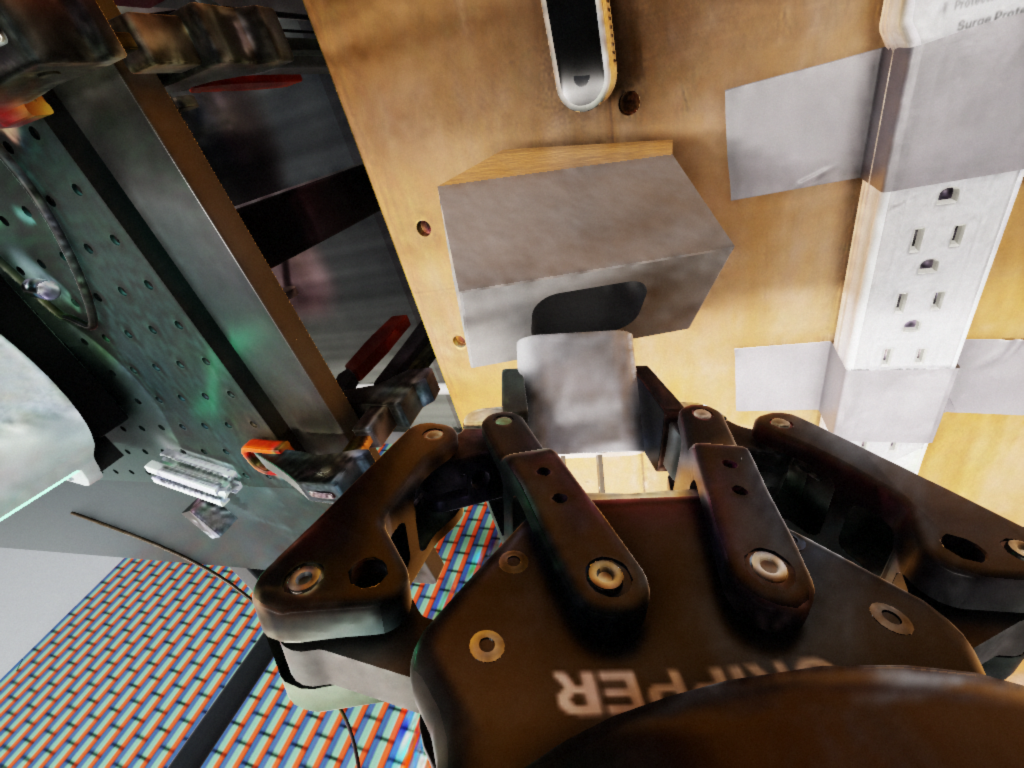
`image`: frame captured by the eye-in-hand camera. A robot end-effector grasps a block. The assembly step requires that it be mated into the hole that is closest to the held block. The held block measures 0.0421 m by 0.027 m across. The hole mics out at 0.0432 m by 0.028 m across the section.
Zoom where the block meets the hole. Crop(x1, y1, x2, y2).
crop(430, 190, 720, 480)
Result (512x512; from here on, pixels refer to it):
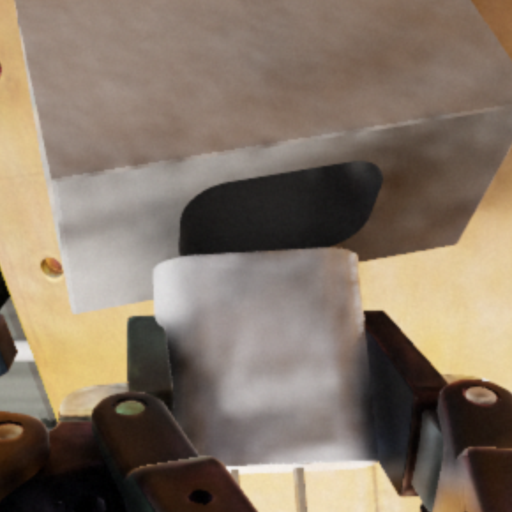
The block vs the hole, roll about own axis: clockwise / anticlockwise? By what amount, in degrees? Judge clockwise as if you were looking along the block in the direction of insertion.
6° anticlockwise
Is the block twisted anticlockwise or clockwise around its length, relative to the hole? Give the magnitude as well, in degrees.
6° anticlockwise
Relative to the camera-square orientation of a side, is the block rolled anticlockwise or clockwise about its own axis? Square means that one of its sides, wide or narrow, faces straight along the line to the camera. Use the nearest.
Clockwise
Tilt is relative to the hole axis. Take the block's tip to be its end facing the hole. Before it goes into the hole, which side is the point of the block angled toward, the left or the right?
It's angled toward the right.
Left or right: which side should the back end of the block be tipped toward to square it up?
Right
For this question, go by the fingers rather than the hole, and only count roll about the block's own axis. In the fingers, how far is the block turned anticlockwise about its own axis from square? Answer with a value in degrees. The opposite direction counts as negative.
6
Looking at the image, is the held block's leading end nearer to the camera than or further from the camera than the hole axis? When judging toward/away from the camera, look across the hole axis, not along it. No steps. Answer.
Further
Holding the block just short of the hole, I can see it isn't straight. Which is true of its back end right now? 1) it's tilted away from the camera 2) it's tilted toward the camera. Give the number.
1
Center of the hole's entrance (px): [278, 218]
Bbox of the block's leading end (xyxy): [152, 247, 358, 293]
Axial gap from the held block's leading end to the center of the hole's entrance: 7.7 mm
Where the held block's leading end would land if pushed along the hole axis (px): [243, 244]
